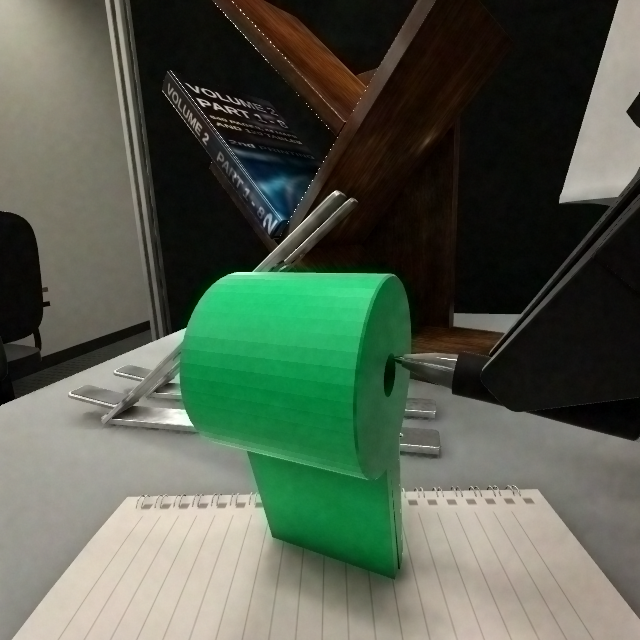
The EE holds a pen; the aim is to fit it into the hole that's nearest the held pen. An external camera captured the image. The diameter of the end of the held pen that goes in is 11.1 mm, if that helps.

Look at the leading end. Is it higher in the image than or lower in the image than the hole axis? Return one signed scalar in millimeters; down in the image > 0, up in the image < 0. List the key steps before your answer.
Leading end at (392, 358), hole at (389, 375)
Gap along the axis ≈ 1.1 mm
Pushed straight in, it lands at (388, 357)
Its miss has a component of 16.9 px up in the image
Scale that way ≈ 3.66 px/mm
Offset = 16.9 / 3.66 = 4.6 mm
Answer: -4.6
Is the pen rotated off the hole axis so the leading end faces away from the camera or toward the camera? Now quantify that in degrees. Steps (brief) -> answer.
If it were straight, the pen would be seen about 76° from end-on
It's seen about 74° from end-on
Its back end leans 76 - 74 = 2° toward the camera, so its leading end points away from the camera
Answer: Away, 2°
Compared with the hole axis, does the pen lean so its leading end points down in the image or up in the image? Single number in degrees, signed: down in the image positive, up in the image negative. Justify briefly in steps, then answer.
Leading end at (392, 358)
30 mm back along its center line: (515, 385)
If it were straight, that would be at (516, 371)
The difference has a component of 14.3 px down in the image
At about 4.25 px/mm, that's 14.3 / 4.25 = 3.4 mm
Its back end leans asin(3.4 / 30) = 7° that way, so its leading end points up in the image
Answer: -7
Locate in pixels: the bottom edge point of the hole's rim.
(387, 397)
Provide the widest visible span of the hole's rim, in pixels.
44 px
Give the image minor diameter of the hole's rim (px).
11 px
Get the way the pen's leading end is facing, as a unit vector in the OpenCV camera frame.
[-0.87, -0.17, 0.46]
